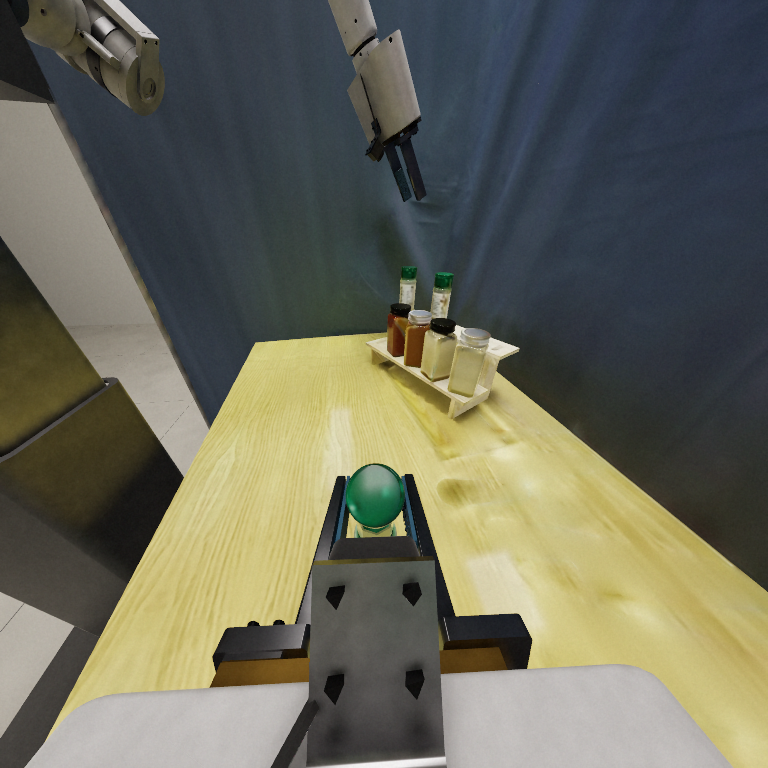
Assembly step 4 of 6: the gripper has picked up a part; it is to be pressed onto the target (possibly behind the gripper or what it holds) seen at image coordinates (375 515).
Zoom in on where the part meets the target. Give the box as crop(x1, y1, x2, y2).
crop(310, 430, 460, 580)
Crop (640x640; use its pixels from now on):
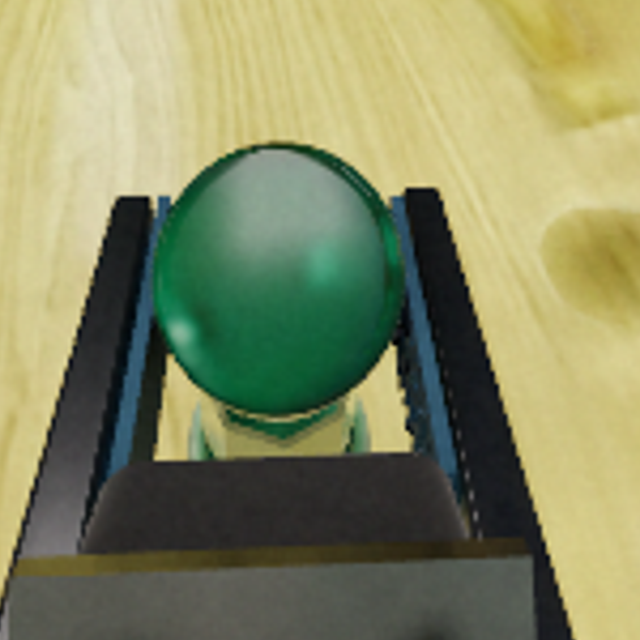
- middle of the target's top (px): [280, 363]
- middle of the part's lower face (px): [278, 292]
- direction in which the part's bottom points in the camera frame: [-0.03, 0.54, 0.84]
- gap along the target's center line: 34.9 mm
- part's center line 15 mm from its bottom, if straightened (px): [278, 233]
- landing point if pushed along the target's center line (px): [279, 411]
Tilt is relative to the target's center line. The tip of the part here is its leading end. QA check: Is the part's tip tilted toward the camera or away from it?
The tip is tilted 24.7° away from the camera.
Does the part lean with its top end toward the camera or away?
toward
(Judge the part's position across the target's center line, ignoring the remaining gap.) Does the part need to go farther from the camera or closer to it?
Farther from the camera, by 8.4 mm.
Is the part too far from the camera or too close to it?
Too close to the camera, by 8.4 mm.
